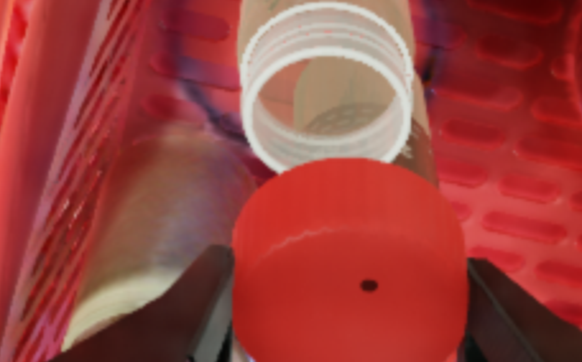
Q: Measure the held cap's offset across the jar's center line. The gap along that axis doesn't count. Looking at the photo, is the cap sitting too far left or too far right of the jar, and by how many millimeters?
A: Too far right, 3 mm
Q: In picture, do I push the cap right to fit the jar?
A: No
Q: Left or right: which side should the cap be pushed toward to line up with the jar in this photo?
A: left
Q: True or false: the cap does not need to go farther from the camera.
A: True
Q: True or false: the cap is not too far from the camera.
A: False
